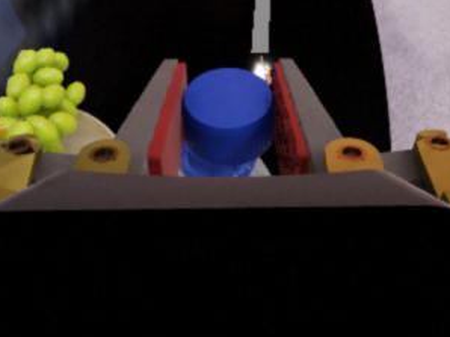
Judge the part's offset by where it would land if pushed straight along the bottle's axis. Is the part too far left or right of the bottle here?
right
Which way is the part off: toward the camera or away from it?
Toward the camera, 5.2 mm.
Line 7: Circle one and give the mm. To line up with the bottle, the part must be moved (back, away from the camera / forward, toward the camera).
Back, away from the camera, 5.2 mm
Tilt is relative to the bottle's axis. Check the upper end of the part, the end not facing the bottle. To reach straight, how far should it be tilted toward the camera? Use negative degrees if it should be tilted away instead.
12°
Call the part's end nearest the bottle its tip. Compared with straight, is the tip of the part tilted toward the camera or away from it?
The tip is tilted 12° toward the camera.
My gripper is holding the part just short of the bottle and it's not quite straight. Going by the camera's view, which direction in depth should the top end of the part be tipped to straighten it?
Toward the camera
